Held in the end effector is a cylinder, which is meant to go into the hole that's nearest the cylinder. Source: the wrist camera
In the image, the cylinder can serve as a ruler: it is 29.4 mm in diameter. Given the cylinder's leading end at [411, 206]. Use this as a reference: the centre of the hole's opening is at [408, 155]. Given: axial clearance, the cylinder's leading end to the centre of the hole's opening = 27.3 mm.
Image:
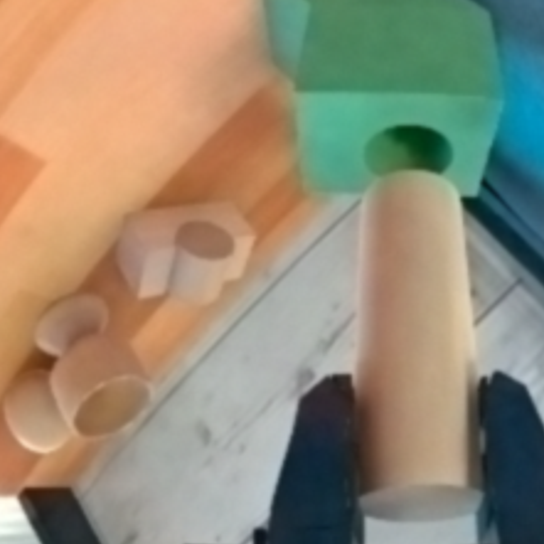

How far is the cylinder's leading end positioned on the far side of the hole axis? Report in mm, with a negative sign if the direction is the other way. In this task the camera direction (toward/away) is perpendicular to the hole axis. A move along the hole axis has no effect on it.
-8
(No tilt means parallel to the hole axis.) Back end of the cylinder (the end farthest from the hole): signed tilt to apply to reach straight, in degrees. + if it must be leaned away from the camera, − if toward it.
9°
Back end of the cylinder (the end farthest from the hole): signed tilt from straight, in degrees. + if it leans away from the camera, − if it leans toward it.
-9°
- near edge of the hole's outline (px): [407, 124]
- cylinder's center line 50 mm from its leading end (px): [415, 351]
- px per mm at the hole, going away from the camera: 1.9
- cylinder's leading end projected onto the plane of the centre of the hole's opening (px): [409, 139]
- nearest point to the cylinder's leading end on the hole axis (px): [409, 222]
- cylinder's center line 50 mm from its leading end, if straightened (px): [415, 365]
